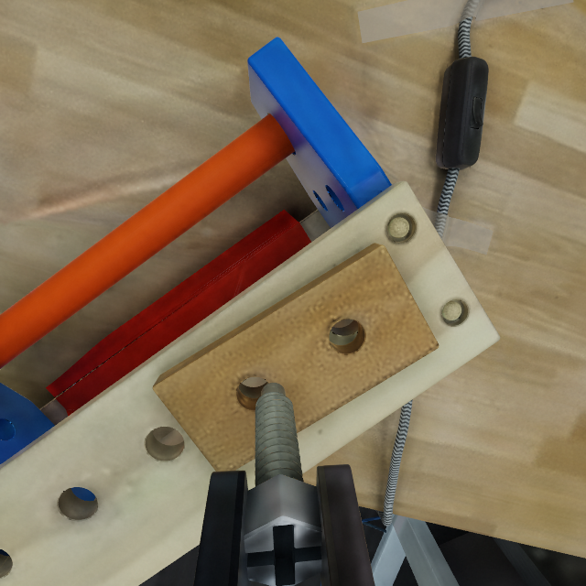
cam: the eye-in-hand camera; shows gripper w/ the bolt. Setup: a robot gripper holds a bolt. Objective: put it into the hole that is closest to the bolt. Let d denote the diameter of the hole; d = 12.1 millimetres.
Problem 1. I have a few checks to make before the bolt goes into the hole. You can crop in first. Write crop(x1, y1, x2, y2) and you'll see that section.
crop(200, 350, 390, 540)
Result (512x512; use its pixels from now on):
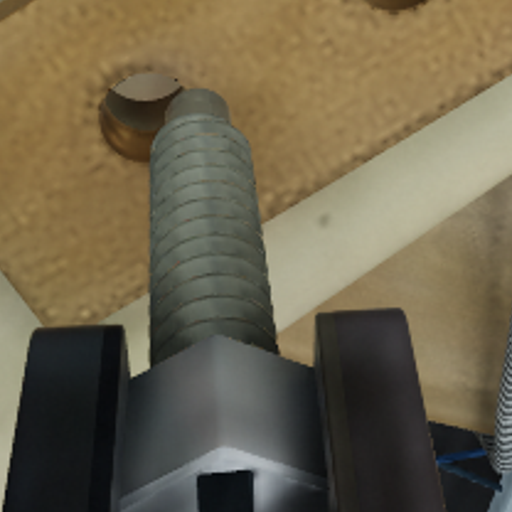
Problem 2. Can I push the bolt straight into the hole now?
Not yet. Swing the bolt's tail end 9.5° towards the camera, pivoting on its leading end. Shift the bolt 5.9 mm left and 5.8 mm away from the camera. Then guide it straight in.
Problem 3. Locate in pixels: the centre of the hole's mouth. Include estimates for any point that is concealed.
(148, 119)
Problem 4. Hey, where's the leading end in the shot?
(197, 112)
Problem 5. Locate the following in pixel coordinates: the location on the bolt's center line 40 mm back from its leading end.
(218, 415)
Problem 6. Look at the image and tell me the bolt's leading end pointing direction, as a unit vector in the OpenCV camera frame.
[-0.09, -0.36, 0.93]
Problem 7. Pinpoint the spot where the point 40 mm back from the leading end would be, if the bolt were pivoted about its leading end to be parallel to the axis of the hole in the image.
(216, 346)
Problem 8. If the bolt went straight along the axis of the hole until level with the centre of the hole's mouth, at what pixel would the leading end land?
(194, 74)
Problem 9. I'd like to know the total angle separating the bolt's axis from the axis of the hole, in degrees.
9.5°
